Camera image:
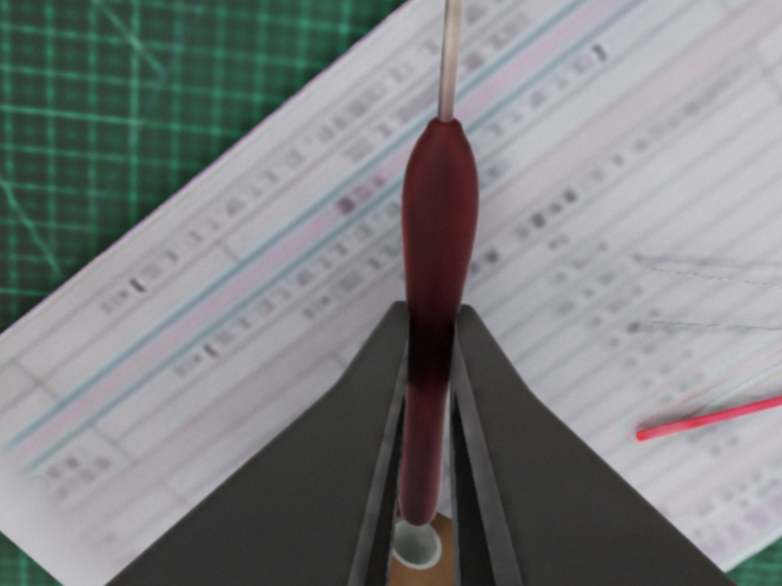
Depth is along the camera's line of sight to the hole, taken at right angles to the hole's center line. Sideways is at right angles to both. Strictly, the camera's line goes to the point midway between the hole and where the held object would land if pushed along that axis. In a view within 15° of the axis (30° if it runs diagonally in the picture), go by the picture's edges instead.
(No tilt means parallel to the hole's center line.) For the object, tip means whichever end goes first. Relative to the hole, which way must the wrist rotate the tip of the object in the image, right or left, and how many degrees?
Left, 16 degrees
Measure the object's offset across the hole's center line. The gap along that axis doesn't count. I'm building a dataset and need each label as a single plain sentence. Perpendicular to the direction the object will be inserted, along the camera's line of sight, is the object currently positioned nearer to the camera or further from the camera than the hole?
It is positioned further from the camera.
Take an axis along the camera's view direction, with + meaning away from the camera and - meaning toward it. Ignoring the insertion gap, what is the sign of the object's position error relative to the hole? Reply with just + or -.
+
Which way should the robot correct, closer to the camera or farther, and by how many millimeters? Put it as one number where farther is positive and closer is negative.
-4.1 mm
